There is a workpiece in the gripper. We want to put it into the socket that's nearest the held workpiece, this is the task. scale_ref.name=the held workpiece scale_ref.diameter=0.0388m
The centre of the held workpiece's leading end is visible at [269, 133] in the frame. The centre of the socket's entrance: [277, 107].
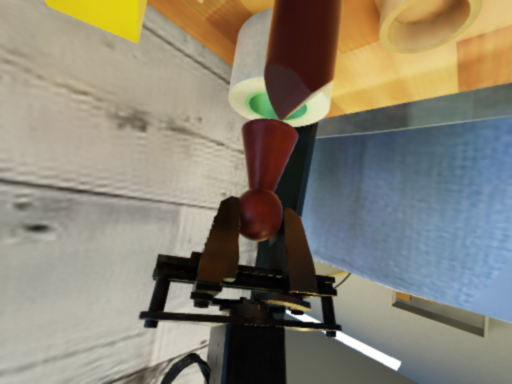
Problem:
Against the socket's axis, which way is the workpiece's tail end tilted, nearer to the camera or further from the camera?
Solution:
nearer
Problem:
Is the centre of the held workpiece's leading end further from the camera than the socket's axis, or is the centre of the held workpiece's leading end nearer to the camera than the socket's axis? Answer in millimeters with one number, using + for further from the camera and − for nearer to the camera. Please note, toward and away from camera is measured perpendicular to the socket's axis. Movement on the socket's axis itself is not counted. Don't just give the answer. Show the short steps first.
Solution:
Leading end at [269, 133], socket at [277, 107]
Gap along the axis ≈ 21.2 mm
Pushed straight in, it lands at [273, 103]
Its miss has a component of 3.5 px nearer to the camera
Scale that way ≈ 0.68 px/mm
Offset = 3.5 / 0.68 = 5.1 mm
So: -5.1
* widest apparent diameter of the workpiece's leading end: 58 px
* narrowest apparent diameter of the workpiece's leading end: 28 px
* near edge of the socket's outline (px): [280, 92]
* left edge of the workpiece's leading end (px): [241, 129]
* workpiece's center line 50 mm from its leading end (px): [259, 205]
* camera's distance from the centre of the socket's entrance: 17.1 cm
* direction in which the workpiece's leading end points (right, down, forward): [0.14, -0.97, 0.22]
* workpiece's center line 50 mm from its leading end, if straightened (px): [259, 206]
